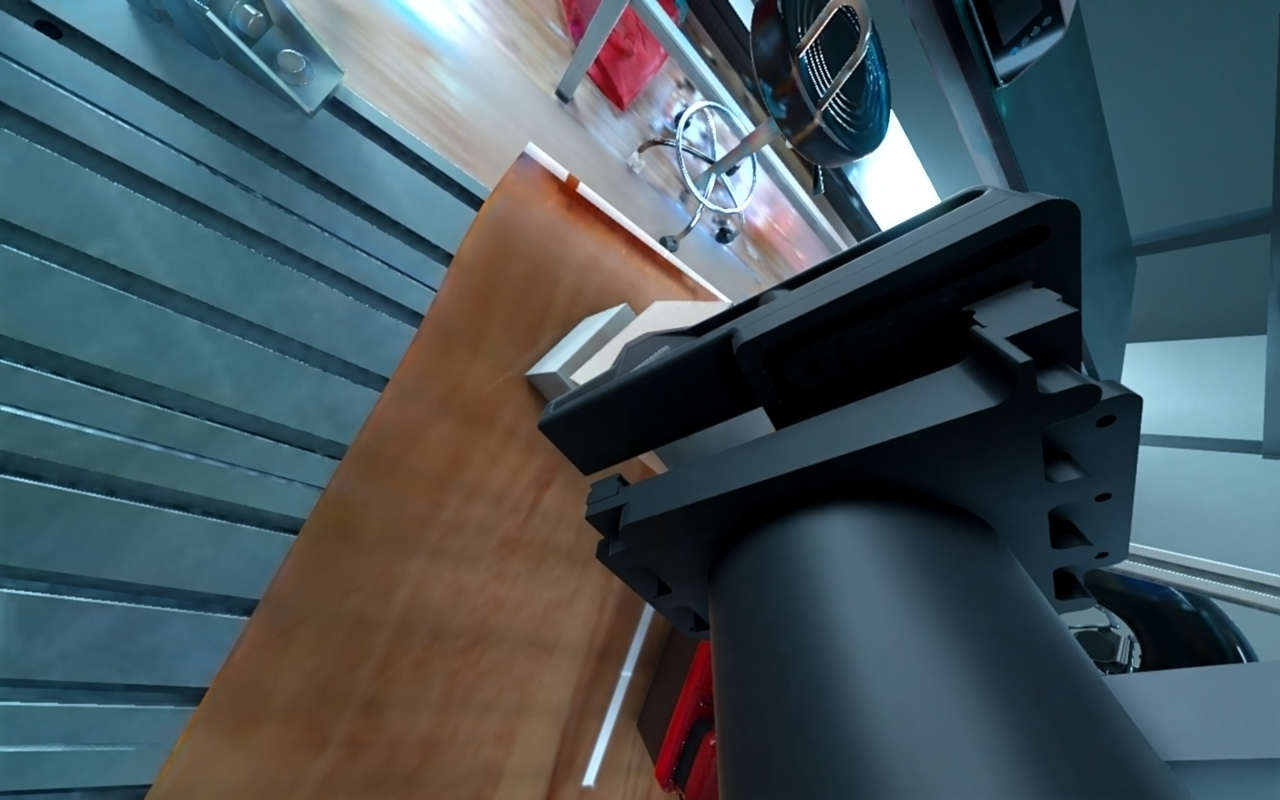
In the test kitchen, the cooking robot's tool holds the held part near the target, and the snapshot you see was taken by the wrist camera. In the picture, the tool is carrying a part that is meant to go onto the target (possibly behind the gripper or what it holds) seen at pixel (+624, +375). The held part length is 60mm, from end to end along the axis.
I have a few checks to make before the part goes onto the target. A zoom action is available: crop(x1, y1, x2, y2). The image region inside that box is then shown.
crop(470, 250, 740, 520)
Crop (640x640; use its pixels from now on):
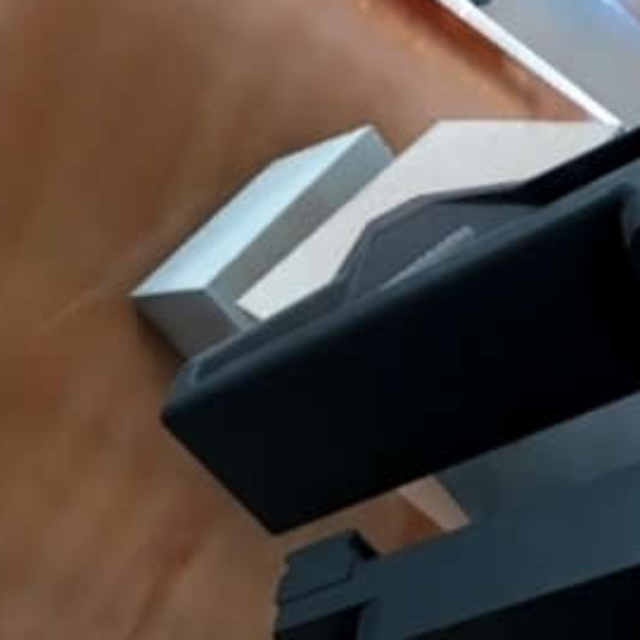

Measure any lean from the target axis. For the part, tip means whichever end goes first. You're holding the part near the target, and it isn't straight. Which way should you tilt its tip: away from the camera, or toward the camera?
toward

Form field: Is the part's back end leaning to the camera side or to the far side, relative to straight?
The back end leans 5.6° to the camera side.

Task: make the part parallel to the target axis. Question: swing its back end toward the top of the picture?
Yes

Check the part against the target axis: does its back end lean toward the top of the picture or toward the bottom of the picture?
Down

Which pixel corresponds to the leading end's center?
[416, 311]

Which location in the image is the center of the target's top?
[367, 297]

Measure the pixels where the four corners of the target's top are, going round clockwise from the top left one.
[199, 287], [370, 122], [504, 305], [363, 470]

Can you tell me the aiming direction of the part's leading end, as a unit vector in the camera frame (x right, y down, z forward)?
[-0.44, -0.23, 0.87]

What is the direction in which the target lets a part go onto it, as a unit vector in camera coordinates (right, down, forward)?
[-0.53, -0.02, 0.85]

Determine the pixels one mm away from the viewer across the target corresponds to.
3.6

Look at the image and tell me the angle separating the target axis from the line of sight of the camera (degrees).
29.7

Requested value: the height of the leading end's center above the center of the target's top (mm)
22.3

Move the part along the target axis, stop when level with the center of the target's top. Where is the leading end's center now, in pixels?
[366, 313]

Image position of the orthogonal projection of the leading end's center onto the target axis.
[416, 294]
